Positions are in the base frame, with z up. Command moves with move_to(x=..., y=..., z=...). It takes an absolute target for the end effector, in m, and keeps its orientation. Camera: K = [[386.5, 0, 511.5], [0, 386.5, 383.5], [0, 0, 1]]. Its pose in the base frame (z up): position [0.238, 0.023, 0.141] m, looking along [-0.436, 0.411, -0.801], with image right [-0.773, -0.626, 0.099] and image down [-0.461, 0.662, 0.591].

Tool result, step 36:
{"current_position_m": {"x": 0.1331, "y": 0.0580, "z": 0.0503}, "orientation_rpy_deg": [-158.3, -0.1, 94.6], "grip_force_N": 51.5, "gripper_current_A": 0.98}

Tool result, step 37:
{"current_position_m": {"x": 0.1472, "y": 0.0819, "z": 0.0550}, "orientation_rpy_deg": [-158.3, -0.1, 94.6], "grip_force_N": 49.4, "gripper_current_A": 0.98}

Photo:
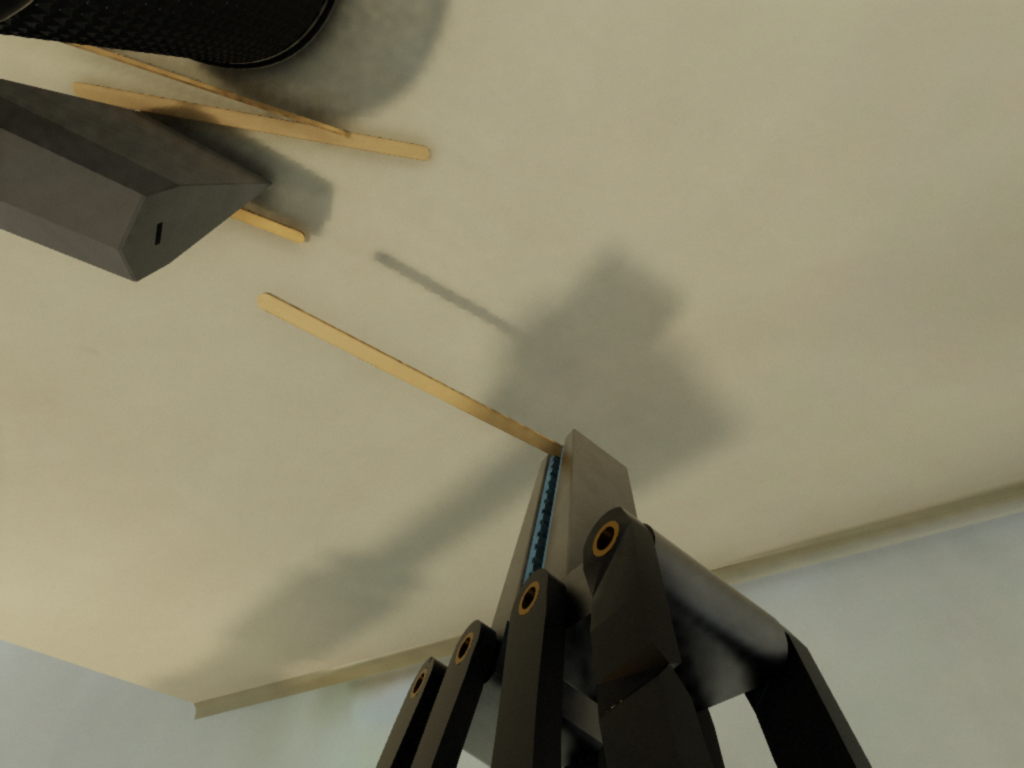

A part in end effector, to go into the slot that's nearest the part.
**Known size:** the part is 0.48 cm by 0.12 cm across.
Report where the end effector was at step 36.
{"x": 0.1331, "y": 0.0580, "z": 0.0503}
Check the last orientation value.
[-158.3, -0.1, 94.6]
